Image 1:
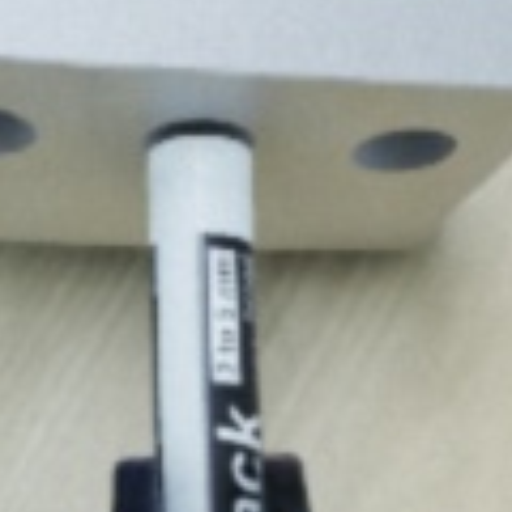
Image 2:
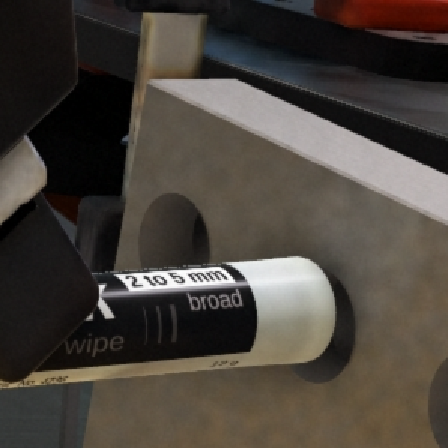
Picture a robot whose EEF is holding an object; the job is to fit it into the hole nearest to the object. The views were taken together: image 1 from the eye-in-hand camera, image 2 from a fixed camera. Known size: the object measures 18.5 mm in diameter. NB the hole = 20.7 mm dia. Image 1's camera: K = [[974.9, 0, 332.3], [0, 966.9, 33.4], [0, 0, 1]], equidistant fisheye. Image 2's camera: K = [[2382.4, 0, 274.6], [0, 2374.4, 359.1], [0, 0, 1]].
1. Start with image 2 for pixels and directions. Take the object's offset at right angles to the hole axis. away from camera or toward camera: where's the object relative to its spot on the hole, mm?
toward camera, 1.0 mm
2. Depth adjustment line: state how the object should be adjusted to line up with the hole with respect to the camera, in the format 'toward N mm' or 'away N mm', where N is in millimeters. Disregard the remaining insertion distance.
away 1.0 mm
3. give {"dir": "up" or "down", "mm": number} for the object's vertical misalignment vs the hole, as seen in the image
{"dir": "up", "mm": 2.8}
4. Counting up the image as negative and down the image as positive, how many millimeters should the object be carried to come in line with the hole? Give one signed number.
+2.8 mm
